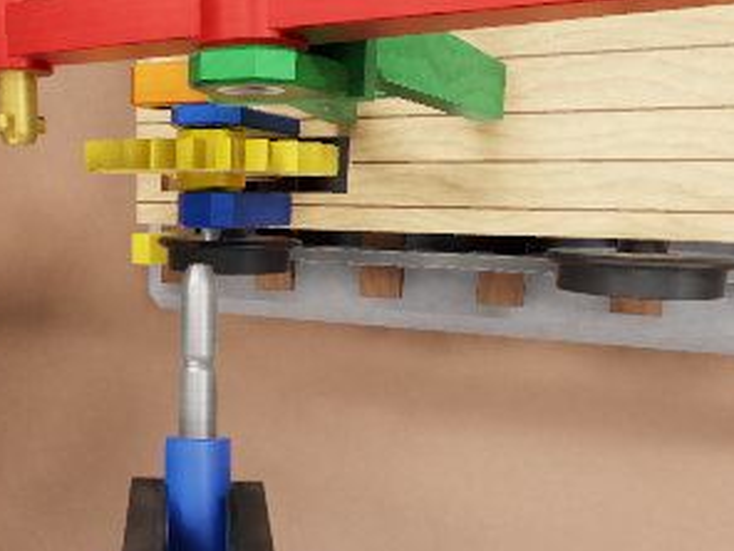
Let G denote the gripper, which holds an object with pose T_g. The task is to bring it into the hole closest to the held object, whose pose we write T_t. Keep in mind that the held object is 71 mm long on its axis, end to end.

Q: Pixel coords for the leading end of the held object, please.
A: [199, 266]
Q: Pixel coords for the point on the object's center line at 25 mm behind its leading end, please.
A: [198, 402]
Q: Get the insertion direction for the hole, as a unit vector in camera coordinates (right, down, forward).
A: [0.01, -0.98, -0.19]
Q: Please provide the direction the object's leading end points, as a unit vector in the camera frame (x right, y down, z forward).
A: [0.01, -1.00, 0.02]
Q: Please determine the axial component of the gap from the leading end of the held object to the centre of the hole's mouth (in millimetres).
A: 31.1
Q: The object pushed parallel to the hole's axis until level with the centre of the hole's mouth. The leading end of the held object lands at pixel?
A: [200, 89]
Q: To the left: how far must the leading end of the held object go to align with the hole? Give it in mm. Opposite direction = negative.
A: -8.8
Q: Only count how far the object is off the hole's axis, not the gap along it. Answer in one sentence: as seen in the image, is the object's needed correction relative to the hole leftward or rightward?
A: Its needed correction is rightward.
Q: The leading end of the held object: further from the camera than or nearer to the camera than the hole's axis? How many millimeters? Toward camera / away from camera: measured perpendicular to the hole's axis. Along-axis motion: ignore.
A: Unclear from this view: probably between 8.0 mm nearer and 7.0 mm further. A closer look or another angle would help.
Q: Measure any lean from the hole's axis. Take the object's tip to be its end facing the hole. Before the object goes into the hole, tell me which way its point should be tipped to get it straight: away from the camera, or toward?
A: Toward
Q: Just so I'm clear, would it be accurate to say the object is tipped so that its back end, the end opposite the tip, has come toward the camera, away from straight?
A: Yes
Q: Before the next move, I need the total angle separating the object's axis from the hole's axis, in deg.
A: 11.8
